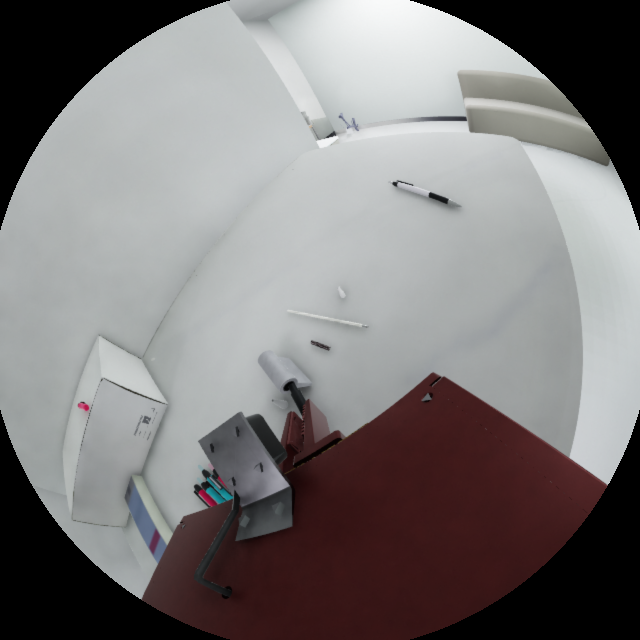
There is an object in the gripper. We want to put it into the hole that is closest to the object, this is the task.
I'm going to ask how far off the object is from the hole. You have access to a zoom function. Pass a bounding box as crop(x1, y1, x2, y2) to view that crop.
crop(240, 340, 340, 440)
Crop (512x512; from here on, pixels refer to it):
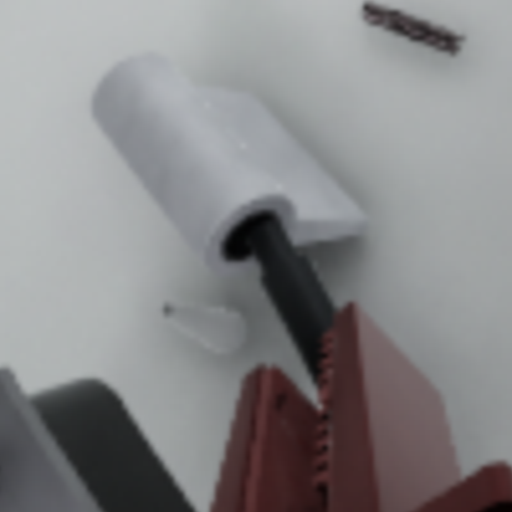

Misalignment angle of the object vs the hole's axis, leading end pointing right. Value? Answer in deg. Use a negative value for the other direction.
10

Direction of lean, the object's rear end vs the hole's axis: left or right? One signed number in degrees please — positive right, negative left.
-10

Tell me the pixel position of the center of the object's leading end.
[265, 234]

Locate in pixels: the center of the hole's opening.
[250, 236]

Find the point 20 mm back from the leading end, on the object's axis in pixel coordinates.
[314, 323]

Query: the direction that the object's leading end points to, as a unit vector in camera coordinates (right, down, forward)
[-0.47, -0.57, 0.67]

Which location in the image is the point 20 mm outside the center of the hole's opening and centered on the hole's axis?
[316, 314]

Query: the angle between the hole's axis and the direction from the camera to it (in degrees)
57°

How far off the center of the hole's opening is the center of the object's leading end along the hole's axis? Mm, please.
1 mm

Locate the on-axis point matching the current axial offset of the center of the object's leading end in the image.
[254, 241]

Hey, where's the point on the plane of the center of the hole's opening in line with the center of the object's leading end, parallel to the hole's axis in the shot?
[261, 229]
